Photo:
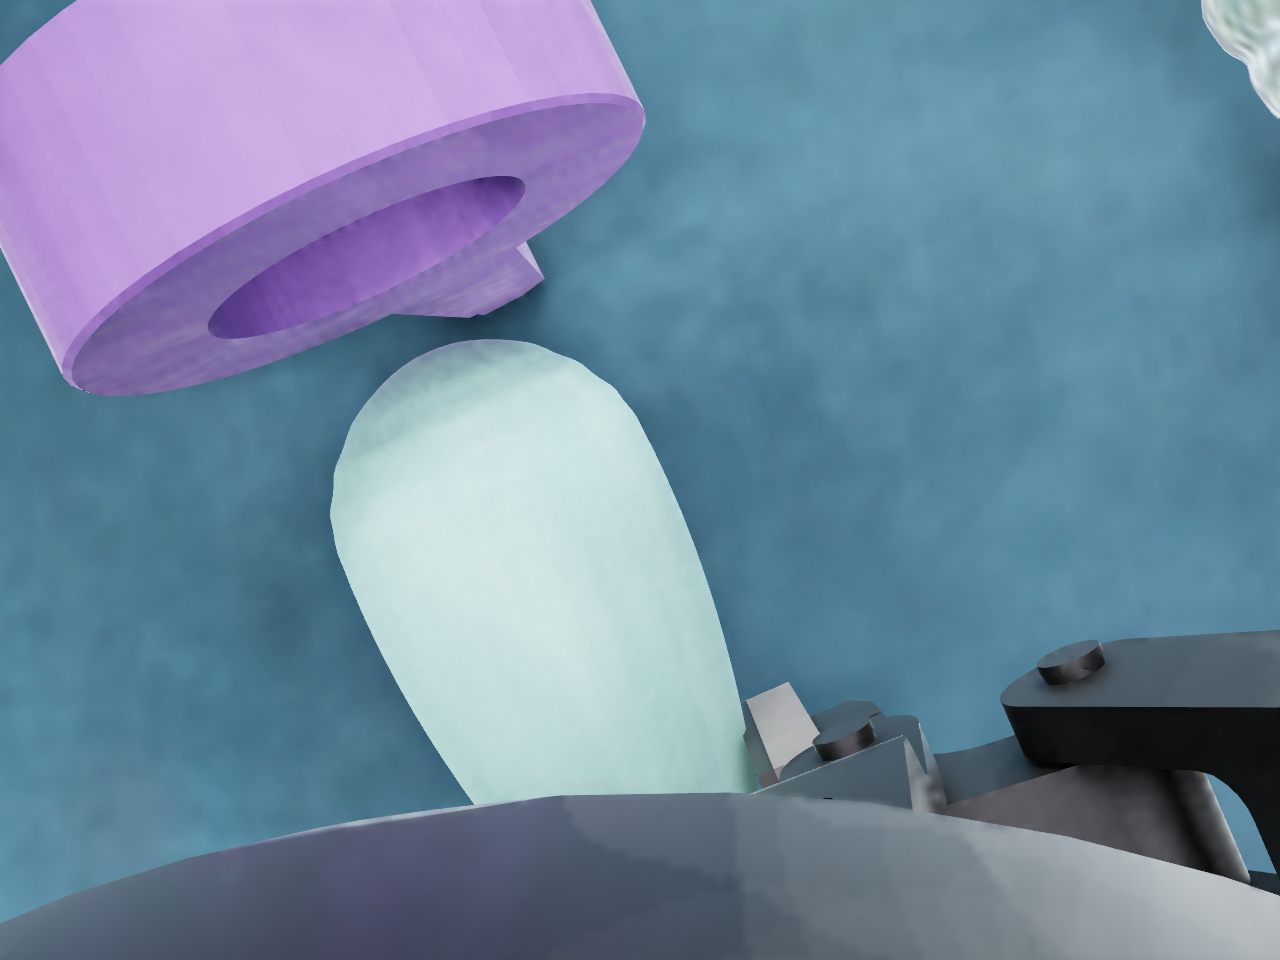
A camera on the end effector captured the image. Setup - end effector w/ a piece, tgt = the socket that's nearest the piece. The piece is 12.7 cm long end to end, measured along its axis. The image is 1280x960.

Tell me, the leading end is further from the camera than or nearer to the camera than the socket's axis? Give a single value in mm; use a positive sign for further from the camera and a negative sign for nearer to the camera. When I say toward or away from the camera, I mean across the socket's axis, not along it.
4.3
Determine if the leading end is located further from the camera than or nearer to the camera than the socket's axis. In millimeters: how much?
Further, 4.3 mm
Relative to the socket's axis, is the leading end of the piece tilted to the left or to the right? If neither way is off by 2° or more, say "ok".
ok
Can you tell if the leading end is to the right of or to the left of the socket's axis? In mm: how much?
Right, 1.1 mm
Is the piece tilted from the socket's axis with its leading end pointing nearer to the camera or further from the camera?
Nearer
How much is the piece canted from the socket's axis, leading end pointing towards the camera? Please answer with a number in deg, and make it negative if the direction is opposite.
6
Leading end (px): (427, 352)
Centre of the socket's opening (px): (370, 260)
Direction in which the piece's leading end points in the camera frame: [-0.41, -0.91, -0.09]
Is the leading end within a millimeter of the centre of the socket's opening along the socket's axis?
No
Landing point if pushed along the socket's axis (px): (384, 264)
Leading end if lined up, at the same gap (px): (414, 350)
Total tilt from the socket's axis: 6°
